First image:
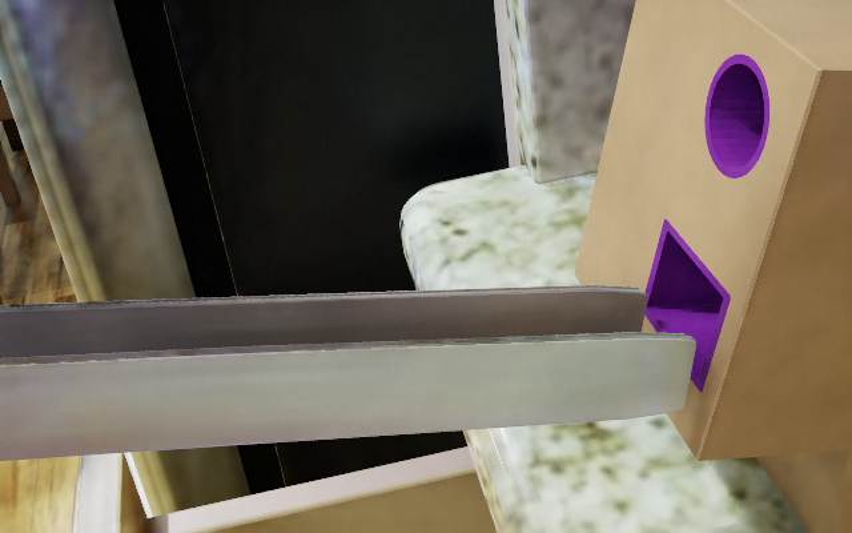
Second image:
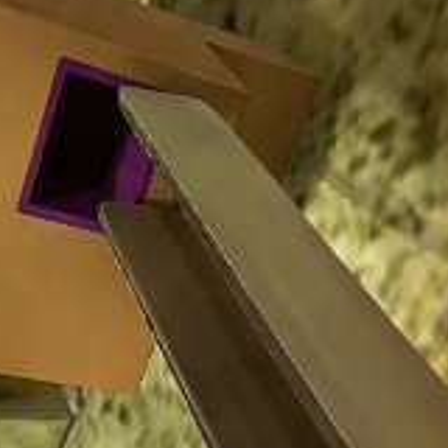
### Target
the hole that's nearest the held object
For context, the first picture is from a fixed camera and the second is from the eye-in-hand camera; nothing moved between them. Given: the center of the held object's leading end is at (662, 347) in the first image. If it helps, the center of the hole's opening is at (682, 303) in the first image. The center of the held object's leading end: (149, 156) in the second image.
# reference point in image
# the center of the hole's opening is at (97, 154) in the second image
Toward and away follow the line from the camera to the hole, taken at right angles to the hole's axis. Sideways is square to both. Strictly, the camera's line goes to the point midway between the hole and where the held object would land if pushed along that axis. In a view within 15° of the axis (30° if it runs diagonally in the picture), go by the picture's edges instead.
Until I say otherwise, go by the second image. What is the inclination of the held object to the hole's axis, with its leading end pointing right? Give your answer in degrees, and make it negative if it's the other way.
0
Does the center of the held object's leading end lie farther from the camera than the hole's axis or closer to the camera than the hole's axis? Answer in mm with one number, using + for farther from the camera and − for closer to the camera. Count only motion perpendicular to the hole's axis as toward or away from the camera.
3
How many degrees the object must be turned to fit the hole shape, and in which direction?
8° clockwise
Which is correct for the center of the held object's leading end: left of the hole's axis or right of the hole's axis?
right
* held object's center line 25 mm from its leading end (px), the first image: (549, 352)
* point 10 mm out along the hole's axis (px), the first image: (638, 304)
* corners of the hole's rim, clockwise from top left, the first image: (667, 229), (723, 297), (698, 380), (646, 308)
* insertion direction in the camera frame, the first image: [0.96, -0.02, 0.28]
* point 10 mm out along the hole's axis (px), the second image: (108, 174)
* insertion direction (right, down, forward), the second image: [-0.37, -0.58, 0.73]
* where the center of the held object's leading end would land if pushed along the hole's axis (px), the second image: (144, 148)
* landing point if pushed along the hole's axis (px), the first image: (680, 346)
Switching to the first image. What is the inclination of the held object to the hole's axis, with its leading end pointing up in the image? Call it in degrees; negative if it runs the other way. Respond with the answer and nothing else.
0
